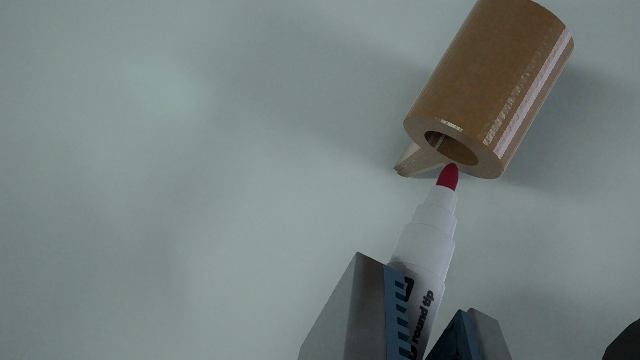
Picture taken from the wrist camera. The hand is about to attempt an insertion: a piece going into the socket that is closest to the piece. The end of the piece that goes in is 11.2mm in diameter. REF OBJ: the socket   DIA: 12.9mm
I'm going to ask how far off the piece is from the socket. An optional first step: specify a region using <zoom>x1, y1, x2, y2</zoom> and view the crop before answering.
<zoom>300, 70, 570, 340</zoom>
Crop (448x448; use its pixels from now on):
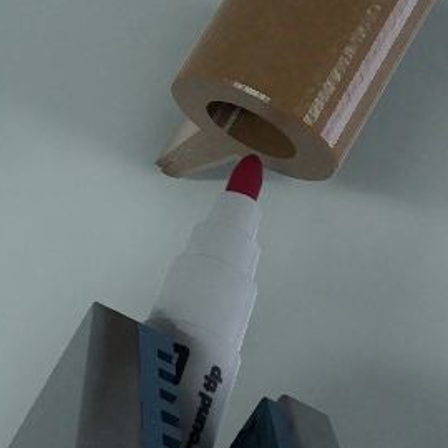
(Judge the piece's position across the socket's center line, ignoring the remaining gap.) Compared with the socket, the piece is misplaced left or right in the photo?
Right
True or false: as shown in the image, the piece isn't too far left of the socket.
True
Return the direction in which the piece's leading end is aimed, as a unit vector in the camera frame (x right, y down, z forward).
[0.37, -0.83, 0.43]
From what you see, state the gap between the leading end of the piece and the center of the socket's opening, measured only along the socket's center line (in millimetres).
2.8 mm
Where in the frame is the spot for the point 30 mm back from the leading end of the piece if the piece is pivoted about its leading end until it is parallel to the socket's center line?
(134, 358)
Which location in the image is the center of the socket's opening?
(250, 130)
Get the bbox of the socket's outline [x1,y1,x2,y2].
[206, 100, 296, 158]
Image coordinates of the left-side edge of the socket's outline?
(206, 105)
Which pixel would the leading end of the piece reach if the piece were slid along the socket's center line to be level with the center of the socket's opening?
(265, 137)
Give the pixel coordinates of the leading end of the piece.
(254, 156)
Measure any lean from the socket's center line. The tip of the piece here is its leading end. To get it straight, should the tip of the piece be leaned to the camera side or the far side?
Lean it 14° to the camera side.
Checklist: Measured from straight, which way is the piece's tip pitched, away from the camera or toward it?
The tip is pitched 14° away from the camera.
